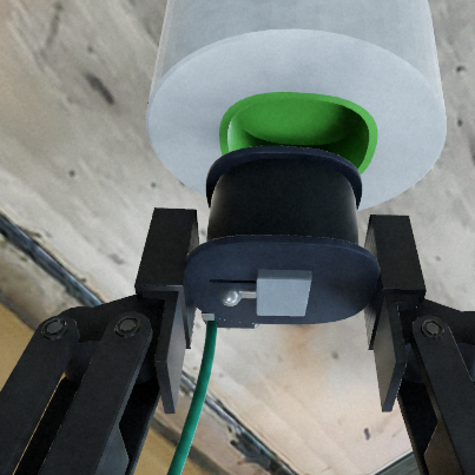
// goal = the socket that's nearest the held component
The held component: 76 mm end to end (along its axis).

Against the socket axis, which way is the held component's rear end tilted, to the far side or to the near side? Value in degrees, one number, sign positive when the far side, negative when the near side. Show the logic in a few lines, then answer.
If it were straight, the held component would be seen about 58° from end-on
It's seen about 56° from end-on
Its rear end leans 58 - 56 = 2° to the near side, so its leading end points to the far side
So: -2
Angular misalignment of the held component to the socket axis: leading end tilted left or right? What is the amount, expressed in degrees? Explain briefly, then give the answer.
Leading end at [284, 193]
50 mm back along its center line: [278, 454]
If it were straight, that would be at [276, 456]
The difference has a component of 2.1 px right
At about 6.3 px/mm, that's 2.1 / 6.3 = 0.3 mm
Its rear end leans asin(0.3 / 50) = 0° that way
So: 0 deg
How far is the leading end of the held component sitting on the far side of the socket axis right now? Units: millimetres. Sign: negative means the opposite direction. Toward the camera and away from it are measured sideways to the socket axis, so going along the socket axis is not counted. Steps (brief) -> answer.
Leading end at [284, 193], socket at [298, 146]
Gap along the axis ≈ 19.0 mm
Pushed straight in, it lands at [286, 121]
Its miss has a component of 24.5 px to the near side
Scale that way ≈ 2.75 px/mm
Offset = 24.5 / 2.75 = 8.9 mm
So: -8.9
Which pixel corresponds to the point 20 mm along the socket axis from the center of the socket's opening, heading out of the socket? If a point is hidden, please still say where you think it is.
[297, 219]
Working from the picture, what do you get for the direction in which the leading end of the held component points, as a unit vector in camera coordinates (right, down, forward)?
[-0.03, -0.85, 0.53]
